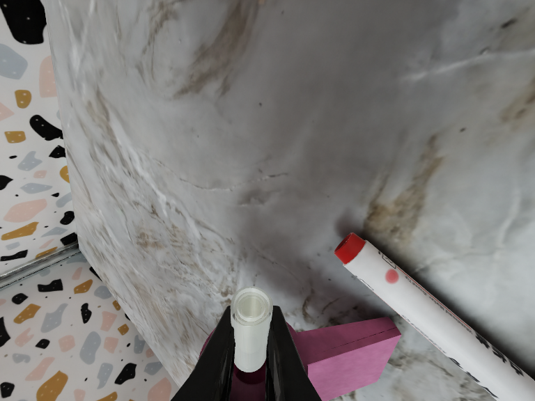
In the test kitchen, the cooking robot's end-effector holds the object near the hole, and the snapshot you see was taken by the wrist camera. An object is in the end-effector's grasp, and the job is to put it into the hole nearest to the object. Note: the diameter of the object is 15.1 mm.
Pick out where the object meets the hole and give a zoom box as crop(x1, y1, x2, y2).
crop(160, 221, 340, 401)
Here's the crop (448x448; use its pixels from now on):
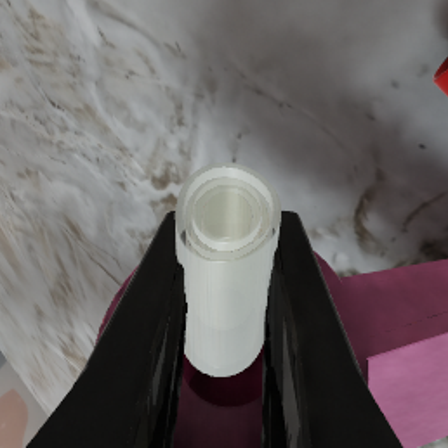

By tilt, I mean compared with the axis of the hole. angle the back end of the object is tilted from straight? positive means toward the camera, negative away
+6°

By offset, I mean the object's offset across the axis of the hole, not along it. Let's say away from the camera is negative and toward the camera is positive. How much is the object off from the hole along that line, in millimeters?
-1.6 mm

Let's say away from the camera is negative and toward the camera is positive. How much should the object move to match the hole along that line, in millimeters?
+1.6 mm

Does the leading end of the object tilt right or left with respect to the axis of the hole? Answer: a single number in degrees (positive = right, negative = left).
-1

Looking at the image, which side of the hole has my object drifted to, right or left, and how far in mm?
Left, 1.5 mm

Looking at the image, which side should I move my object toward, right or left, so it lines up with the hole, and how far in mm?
Right, 1.5 mm
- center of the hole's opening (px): (231, 342)
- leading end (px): (222, 325)
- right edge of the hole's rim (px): (285, 339)
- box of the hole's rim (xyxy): [177, 289, 285, 406]
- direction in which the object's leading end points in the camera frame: [-0.06, 0.83, 0.55]
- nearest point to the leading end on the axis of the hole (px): (231, 335)
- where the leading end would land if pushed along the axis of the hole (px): (223, 333)
